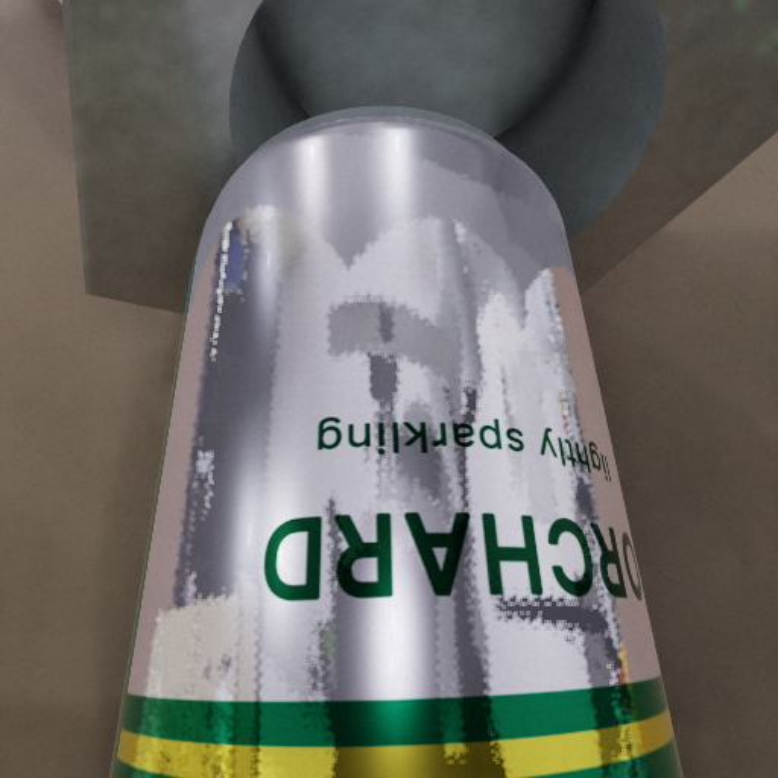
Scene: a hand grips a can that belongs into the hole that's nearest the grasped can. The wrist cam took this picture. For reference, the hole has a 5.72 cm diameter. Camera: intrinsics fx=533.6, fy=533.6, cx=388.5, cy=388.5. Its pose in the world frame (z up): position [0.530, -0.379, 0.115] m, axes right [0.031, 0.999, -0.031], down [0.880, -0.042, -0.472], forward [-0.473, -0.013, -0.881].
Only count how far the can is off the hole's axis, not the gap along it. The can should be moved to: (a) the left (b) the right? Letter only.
b
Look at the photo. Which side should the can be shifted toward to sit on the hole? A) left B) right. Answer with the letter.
B
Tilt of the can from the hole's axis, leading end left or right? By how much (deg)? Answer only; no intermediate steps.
Right, 1 deg
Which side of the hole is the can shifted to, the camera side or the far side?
The far side, 11.8 mm.
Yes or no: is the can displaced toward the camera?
No
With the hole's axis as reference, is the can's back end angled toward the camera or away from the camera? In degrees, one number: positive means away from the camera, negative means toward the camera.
3
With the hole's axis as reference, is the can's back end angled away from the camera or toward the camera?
Away
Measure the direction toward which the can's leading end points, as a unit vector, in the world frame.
[-1.00, 0.01, 0.05]
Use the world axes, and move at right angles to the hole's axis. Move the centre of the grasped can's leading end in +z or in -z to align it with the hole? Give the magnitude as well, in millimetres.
+z, 12.4 mm
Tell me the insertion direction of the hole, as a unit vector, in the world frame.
[-1.00, 0.00, 0.00]
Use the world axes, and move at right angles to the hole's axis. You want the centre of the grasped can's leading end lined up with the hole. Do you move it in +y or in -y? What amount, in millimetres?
+y, 9.1 mm
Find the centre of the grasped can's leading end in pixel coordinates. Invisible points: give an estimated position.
[381, 240]
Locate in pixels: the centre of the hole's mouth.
[442, 154]
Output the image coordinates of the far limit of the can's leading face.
[393, 322]
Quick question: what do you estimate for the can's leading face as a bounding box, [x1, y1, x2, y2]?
[221, 101, 538, 322]
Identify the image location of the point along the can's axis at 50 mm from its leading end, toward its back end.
[390, 577]
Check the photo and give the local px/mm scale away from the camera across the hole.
6.1
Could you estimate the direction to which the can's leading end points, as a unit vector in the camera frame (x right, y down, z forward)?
[-0.03, -0.91, 0.42]
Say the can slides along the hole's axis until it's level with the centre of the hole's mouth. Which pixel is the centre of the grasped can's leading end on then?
[380, 223]
